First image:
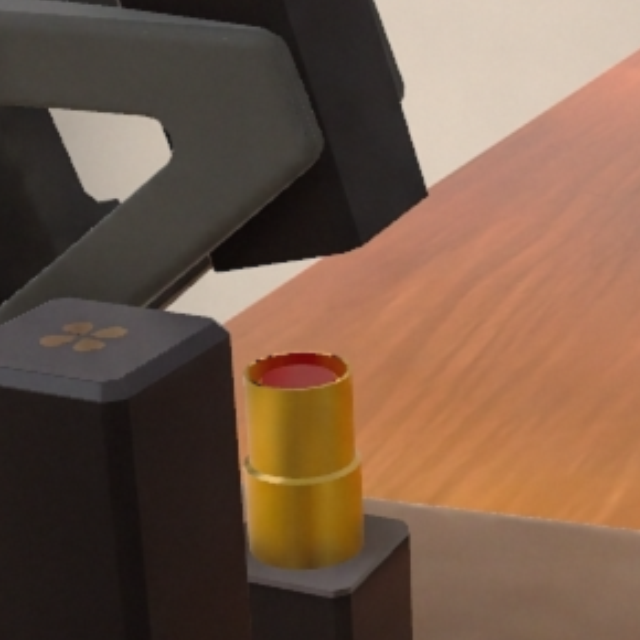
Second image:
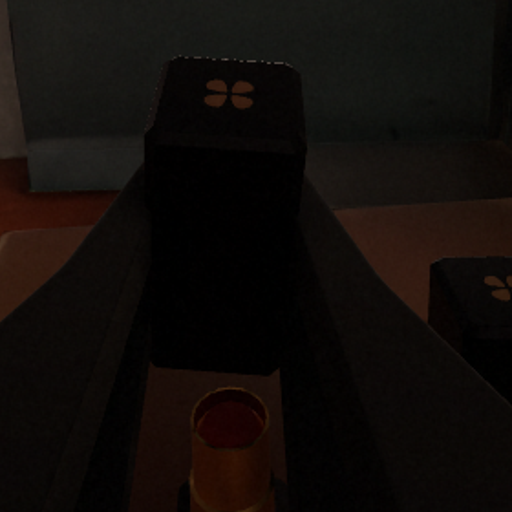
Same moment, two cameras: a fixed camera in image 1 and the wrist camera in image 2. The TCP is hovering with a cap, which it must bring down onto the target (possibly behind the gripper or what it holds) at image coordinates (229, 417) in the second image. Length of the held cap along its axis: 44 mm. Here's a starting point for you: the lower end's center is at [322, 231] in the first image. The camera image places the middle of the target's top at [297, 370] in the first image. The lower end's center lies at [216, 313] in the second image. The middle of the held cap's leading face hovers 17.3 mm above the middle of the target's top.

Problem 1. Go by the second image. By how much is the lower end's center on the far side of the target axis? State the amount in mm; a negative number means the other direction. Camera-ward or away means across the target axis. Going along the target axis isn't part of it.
3.3

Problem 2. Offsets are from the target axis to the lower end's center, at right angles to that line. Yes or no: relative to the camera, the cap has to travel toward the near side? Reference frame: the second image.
Yes

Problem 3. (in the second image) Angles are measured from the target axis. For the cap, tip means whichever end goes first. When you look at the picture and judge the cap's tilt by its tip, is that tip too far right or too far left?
The tip is too far left.

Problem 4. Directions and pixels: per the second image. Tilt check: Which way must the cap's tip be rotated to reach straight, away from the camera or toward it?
The tip must be rotated 15.1° toward the camera.
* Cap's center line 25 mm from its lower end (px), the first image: [253, 24]
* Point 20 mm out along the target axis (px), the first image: [289, 210]
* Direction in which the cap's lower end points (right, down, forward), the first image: [0.27, 0.90, 0.36]
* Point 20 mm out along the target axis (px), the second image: [226, 311]
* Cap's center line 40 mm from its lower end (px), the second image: [227, 116]
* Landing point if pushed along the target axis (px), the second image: [219, 402]
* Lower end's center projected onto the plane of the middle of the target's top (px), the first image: [328, 368]
